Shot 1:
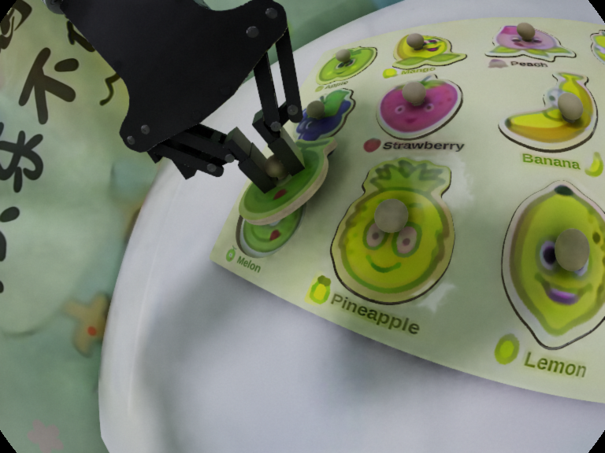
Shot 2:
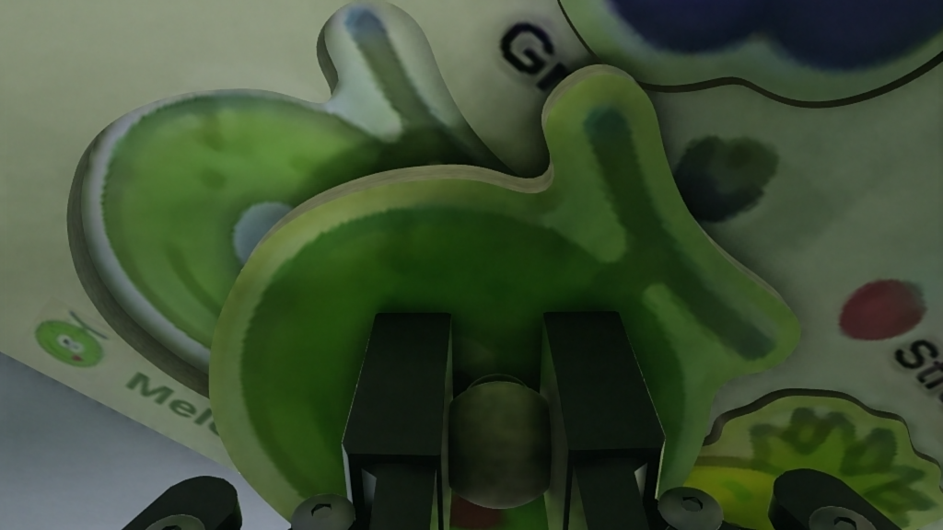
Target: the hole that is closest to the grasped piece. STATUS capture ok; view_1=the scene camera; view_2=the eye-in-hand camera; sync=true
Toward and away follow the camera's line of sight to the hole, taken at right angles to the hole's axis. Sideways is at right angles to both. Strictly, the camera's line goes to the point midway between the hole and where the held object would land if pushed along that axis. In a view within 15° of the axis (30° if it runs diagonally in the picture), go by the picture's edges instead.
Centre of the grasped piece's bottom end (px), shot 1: (288, 176)
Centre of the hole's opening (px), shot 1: (271, 205)
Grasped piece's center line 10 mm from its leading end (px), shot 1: (277, 162)
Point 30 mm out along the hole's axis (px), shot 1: (233, 177)
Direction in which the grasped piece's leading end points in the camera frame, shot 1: [0.54, 0.61, 0.58]
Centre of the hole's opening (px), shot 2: (321, 262)
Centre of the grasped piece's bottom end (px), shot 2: (498, 352)
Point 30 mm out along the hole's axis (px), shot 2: (247, 475)
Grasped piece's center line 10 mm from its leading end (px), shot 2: (501, 410)
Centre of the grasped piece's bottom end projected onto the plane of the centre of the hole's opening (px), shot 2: (502, 284)
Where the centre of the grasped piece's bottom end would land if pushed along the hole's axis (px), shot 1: (301, 188)
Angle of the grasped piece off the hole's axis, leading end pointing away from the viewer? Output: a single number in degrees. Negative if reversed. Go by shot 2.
13
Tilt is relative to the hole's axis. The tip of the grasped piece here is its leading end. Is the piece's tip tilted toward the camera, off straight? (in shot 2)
No.
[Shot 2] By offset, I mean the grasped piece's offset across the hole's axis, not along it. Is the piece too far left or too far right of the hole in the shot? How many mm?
Right, 21 mm
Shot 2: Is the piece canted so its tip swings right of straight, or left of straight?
Left
